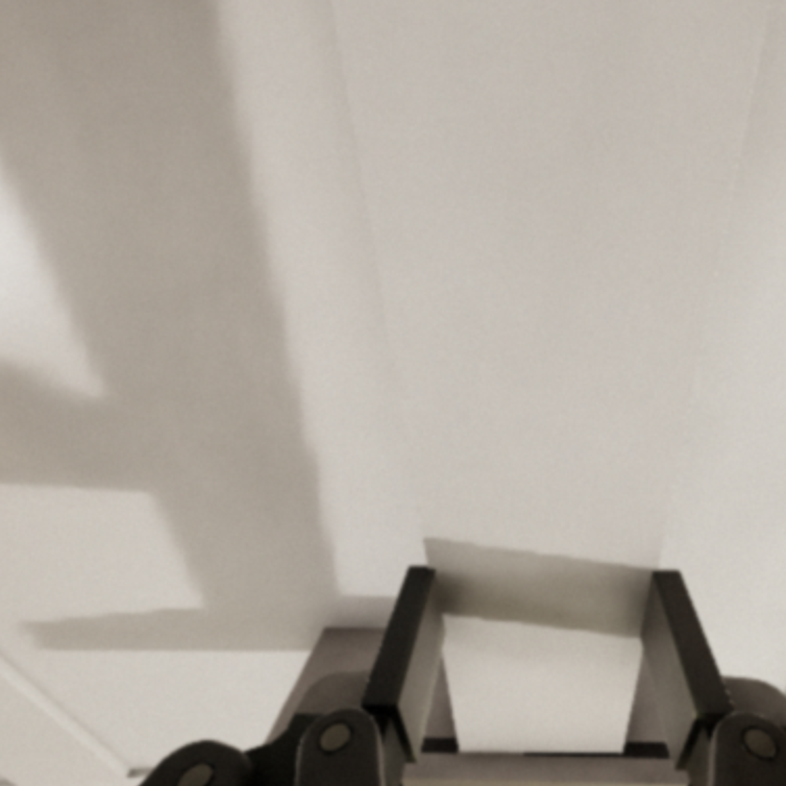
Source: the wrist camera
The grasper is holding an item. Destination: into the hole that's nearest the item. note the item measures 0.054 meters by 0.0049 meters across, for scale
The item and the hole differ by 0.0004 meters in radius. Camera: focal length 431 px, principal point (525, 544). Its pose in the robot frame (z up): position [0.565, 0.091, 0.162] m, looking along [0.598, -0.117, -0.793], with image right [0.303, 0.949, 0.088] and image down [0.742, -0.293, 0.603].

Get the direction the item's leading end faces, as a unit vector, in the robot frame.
[0.95, -0.30, 0.07]
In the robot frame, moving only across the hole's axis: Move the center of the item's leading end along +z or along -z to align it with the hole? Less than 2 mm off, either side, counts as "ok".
+z
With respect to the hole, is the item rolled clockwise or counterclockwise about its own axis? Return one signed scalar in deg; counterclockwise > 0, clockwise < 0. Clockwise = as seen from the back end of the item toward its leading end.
0.4
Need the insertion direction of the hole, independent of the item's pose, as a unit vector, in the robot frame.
[0.95, -0.30, 0.00]
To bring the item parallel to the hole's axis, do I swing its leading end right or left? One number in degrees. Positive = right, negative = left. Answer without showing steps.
-1.4
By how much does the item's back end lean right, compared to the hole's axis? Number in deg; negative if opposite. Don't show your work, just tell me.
-1.4
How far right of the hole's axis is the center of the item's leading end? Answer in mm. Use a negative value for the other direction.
-21.1
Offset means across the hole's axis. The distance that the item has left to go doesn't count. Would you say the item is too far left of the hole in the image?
Yes
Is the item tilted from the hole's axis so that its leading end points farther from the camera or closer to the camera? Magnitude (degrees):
closer, 3.6°
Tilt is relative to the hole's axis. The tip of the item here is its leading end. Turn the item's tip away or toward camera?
away
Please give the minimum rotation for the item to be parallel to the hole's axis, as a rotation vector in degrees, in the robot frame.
[1, 4, 0]
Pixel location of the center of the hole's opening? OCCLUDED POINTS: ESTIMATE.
(604, 749)
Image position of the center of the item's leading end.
(540, 745)
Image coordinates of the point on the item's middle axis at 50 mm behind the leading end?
(541, 639)
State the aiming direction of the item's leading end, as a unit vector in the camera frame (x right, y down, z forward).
[0.01, 0.83, 0.55]
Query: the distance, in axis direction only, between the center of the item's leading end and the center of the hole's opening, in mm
0.9 mm
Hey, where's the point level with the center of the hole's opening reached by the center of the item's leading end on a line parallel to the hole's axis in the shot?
(540, 746)
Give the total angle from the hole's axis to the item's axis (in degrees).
3.9°
